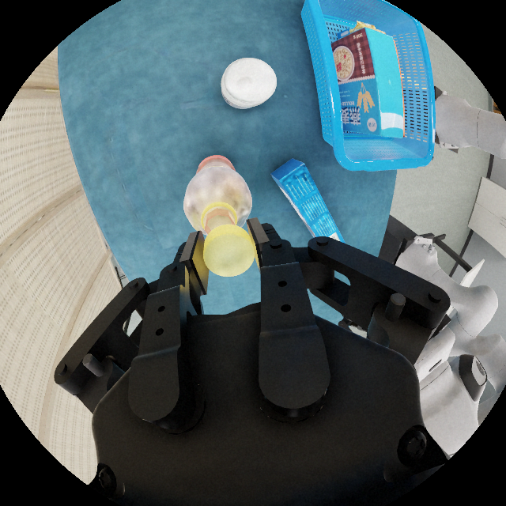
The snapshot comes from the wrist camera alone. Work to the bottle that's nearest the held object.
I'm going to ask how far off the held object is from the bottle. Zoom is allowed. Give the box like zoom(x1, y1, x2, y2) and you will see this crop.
zoom(170, 180, 280, 290)
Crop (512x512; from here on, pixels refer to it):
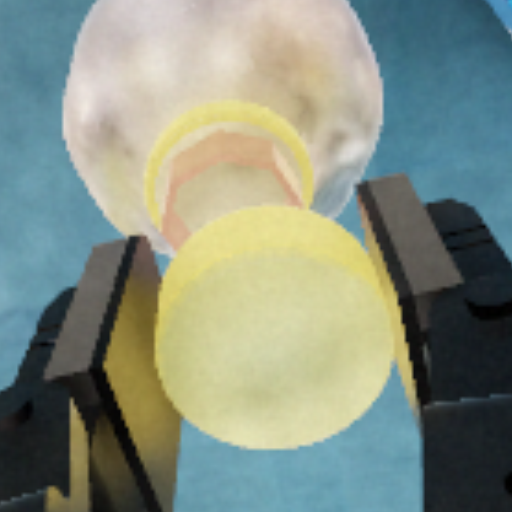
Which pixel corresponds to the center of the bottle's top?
(231, 219)
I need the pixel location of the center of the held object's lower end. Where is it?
(269, 302)
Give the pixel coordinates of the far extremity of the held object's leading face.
(280, 392)
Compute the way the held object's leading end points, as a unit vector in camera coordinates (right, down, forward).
[-0.17, -0.52, 0.84]
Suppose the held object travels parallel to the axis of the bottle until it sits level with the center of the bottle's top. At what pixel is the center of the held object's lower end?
(254, 198)
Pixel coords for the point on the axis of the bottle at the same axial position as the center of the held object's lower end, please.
(242, 327)
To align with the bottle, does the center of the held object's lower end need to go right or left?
left
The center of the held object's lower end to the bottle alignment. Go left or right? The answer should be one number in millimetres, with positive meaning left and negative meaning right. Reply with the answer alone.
4.1
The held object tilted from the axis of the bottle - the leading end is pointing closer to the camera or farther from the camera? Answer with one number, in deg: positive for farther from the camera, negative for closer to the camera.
3
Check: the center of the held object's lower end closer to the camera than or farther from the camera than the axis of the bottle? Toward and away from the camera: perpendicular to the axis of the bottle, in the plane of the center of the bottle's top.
closer
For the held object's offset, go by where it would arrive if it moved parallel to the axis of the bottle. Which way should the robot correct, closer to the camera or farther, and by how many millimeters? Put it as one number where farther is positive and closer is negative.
+3.4 mm
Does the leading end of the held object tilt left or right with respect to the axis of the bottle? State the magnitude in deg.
1° right
